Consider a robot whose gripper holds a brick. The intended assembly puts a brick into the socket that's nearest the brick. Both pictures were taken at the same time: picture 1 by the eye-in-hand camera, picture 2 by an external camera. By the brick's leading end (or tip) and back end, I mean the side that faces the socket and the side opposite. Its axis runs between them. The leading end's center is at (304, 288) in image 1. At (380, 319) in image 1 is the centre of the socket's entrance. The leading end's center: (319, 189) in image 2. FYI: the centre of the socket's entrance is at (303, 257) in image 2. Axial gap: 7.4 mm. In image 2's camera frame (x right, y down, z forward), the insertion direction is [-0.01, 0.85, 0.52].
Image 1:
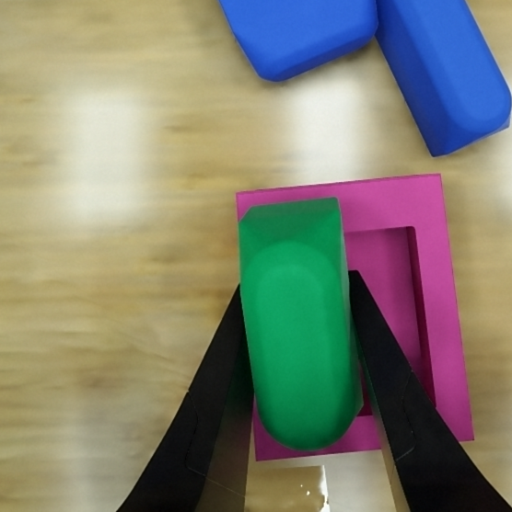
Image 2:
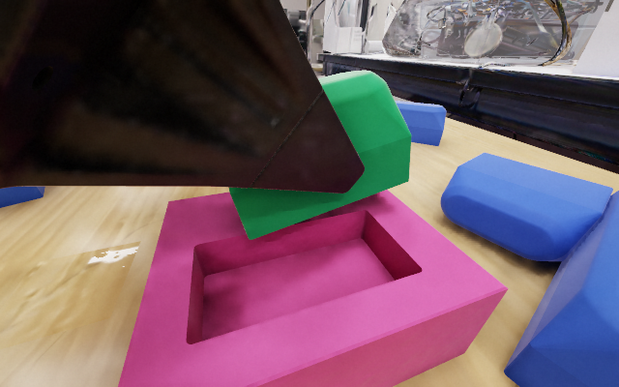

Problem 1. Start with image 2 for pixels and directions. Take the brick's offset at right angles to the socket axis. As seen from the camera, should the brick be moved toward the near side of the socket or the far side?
near
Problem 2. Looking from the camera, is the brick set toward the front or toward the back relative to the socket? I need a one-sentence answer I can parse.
It is set toward the back.
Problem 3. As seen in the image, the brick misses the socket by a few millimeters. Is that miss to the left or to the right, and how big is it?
To the right, 5.4 mm
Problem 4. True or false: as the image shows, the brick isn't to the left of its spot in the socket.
True
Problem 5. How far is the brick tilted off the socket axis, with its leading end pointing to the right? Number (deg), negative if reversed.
10.2
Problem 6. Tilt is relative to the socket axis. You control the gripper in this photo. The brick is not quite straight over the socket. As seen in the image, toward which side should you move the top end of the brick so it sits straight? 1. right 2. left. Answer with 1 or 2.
1
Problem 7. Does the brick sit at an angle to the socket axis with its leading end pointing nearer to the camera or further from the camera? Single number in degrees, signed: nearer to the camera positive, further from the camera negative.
-1.2
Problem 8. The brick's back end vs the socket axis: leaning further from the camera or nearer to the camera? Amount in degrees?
Nearer, 1.2°
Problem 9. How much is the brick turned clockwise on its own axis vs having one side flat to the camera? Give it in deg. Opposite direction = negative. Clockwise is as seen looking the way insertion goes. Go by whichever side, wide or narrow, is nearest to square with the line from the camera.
-17.5
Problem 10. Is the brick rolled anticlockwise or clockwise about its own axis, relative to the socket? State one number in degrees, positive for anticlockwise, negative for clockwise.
1.5
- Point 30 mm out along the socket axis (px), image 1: (397, 355)
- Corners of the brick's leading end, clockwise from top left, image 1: (248, 206), (337, 196), (358, 368), (272, 377)
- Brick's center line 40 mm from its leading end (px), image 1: (297, 358)
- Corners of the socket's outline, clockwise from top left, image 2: (194, 245), (366, 209), (424, 271), (185, 346)
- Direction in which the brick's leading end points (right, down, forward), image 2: [0.17, 0.83, 0.53]
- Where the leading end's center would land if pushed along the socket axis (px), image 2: (318, 204)
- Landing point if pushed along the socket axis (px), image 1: (304, 283)
